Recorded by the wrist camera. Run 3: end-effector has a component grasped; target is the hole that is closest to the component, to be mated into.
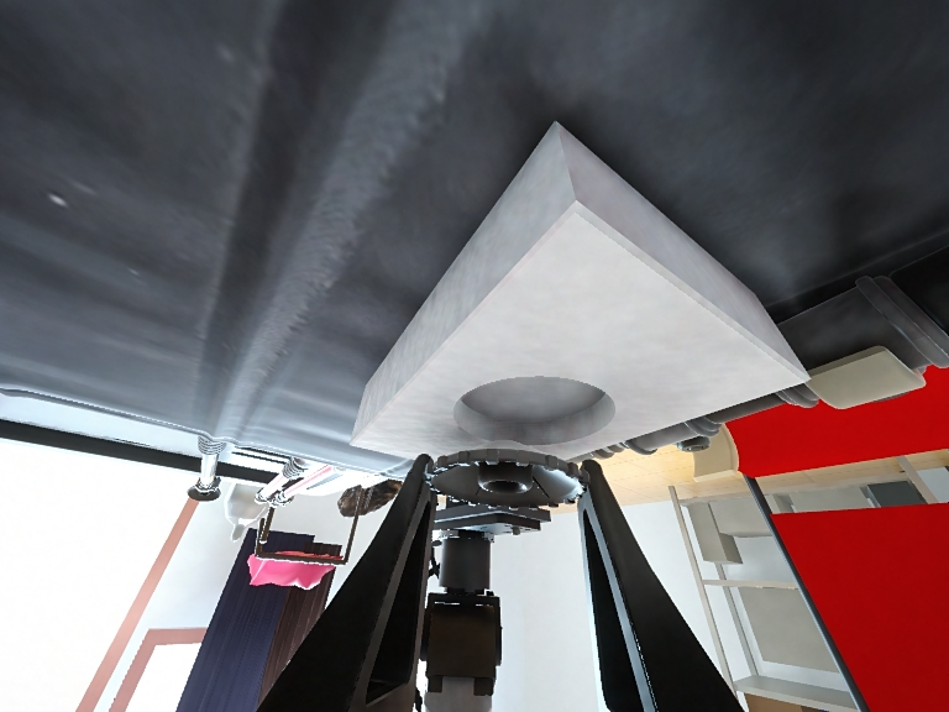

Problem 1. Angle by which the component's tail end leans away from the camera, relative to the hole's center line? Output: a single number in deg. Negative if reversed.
-2.3

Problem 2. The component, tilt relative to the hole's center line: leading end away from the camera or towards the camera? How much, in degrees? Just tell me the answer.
Away, 2.3 deg

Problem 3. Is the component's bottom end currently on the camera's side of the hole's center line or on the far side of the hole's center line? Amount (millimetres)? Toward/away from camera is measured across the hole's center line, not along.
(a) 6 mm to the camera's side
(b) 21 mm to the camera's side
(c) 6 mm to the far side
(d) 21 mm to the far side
d

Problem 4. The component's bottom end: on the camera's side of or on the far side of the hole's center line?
Far side

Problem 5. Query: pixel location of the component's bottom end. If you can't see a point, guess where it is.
(505, 445)

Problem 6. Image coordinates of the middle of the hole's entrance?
(531, 417)

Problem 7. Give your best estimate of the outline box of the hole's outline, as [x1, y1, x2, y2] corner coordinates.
[452, 376, 615, 445]

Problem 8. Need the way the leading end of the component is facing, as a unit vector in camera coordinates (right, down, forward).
[0.07, -0.79, 0.61]

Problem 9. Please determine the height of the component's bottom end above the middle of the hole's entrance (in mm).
1 mm

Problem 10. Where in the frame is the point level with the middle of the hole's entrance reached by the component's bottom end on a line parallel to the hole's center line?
(505, 442)
